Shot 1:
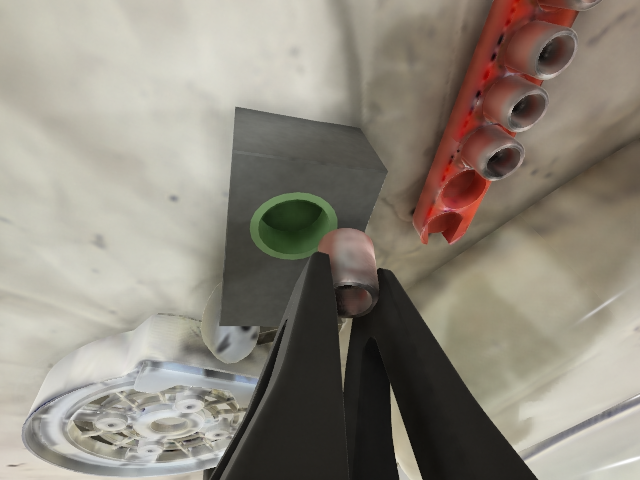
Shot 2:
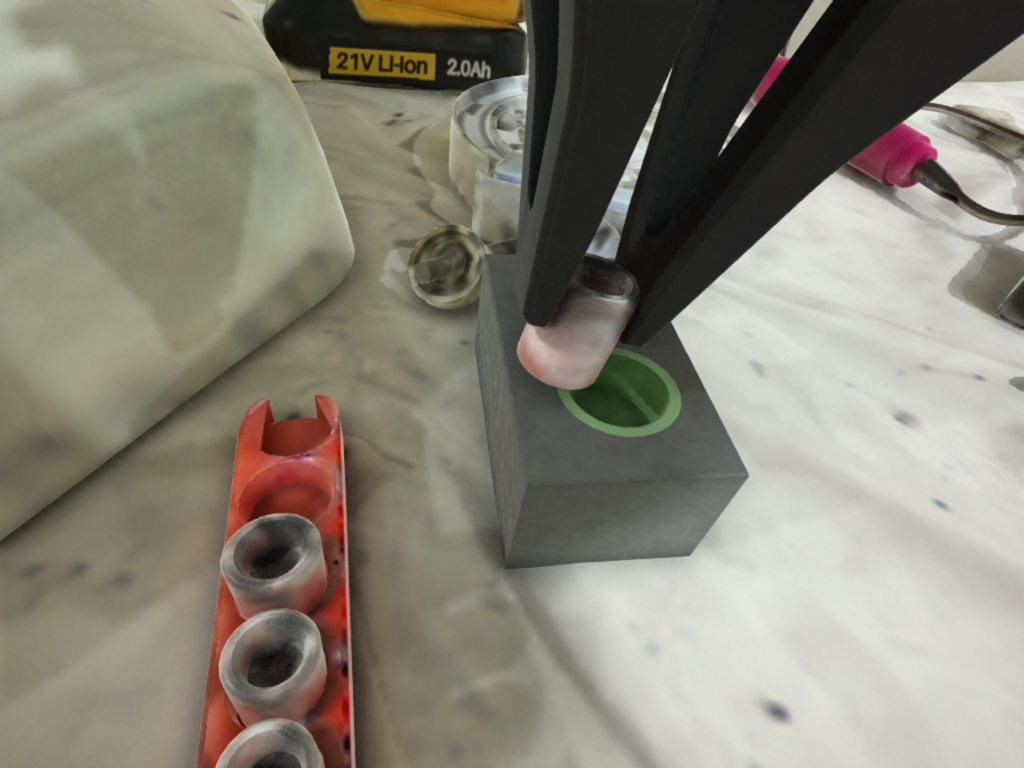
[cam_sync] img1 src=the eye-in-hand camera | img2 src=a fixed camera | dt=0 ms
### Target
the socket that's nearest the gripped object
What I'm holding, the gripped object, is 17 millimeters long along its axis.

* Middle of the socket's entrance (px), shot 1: (294, 228)
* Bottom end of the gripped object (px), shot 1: (345, 249)
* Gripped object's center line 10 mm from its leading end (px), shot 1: (347, 278)
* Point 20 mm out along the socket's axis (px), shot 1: (304, 286)
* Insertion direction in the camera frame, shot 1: [-0.17, -0.64, 0.75]
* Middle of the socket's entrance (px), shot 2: (618, 388)
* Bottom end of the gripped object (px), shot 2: (557, 360)
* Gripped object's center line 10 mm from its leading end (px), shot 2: (580, 311)
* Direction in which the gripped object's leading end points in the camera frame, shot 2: [-0.29, 0.72, 0.63]
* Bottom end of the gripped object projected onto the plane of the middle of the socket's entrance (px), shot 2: (550, 388)
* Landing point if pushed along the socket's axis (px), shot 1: (339, 232)

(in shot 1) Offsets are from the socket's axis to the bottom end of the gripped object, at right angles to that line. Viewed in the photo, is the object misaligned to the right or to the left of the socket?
Right

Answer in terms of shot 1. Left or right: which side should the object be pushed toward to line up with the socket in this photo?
left

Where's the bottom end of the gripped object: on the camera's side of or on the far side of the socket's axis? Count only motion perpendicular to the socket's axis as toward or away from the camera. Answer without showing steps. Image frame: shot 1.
Far side

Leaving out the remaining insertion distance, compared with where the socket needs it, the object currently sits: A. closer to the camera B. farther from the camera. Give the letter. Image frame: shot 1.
B

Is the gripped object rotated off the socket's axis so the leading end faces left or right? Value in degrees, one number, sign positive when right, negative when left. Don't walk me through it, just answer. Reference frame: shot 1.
10

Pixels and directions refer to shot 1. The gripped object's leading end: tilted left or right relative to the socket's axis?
Right

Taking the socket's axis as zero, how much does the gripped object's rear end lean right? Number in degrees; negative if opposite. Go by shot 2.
8

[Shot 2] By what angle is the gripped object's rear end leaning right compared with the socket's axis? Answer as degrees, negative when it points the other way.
8
